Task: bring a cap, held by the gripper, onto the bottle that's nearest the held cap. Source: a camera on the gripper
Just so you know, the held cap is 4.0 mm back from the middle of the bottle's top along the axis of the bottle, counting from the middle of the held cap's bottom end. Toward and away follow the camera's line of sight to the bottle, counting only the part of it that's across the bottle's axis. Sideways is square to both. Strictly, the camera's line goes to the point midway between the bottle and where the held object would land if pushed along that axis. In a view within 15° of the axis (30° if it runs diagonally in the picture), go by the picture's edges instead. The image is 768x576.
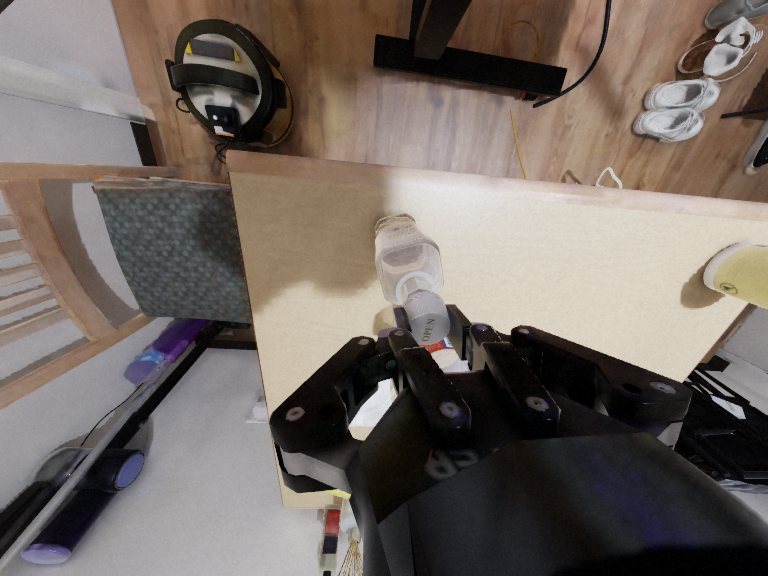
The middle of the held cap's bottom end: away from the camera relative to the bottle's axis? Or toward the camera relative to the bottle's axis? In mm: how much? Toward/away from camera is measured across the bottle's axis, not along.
away, 2.7 mm

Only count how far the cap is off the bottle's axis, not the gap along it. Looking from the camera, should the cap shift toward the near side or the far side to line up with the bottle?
Near side

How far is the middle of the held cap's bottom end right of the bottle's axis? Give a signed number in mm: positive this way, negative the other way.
0.0

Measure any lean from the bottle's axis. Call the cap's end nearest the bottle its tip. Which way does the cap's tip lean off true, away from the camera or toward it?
Toward

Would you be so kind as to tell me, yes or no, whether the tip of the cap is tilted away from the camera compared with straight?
No

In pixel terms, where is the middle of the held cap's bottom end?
(422, 308)

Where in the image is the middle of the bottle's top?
(420, 302)

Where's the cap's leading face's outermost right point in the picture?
(444, 302)

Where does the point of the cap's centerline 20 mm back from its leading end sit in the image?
(428, 328)

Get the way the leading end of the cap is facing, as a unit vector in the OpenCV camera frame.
[-0.05, -0.59, 0.81]

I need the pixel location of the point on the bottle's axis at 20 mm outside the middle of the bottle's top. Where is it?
(425, 317)

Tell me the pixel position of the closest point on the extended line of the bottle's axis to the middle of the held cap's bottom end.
(421, 305)

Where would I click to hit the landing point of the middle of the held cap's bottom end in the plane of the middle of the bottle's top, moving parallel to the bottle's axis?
(421, 305)
